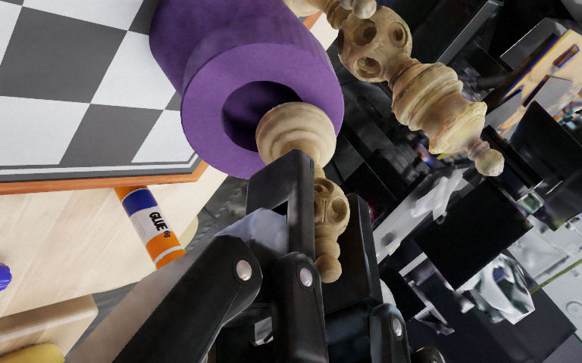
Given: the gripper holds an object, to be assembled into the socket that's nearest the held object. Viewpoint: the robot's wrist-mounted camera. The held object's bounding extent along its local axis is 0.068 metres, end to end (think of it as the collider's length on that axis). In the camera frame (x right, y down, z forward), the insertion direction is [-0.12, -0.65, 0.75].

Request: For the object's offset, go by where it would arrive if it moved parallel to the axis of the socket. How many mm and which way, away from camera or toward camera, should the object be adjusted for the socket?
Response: 7.6 mm toward the camera.

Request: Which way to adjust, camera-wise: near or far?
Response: Near.

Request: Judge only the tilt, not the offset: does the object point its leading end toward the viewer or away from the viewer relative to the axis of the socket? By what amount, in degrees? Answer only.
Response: away, 1.4°
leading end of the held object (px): (294, 133)
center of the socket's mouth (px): (264, 118)
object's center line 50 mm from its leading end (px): (316, 228)
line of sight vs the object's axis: 34.4°
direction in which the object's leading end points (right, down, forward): [-0.12, -0.63, 0.76]
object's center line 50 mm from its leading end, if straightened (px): (316, 231)
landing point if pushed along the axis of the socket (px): (294, 130)
